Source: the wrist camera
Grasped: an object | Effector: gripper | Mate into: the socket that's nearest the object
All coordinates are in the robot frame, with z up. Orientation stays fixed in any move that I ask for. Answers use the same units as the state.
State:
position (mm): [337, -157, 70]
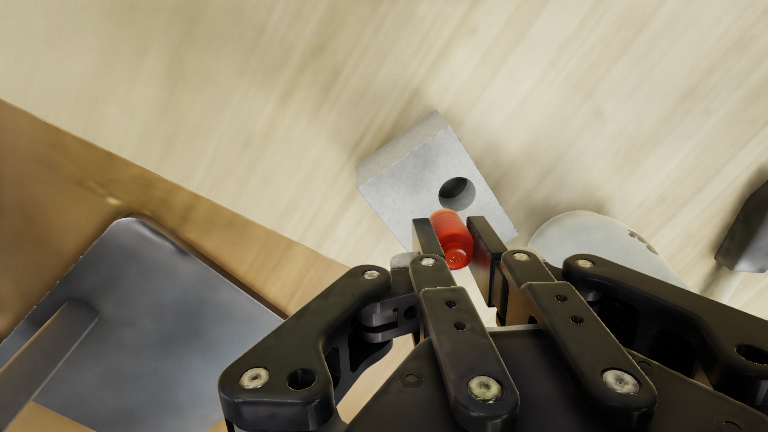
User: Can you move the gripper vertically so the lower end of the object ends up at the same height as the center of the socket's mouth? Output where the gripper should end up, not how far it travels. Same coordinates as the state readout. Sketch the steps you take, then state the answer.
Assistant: Now at [337, -157, 70]
Move by [0, 0, -24]
x: 337 + 0 = 337
y: -157 + 0 = -157
z: 70 - 24 = 46
Answer: [337, -157, 46]

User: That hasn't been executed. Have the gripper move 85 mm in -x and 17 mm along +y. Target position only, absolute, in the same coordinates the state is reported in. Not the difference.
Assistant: [252, -140, 70]
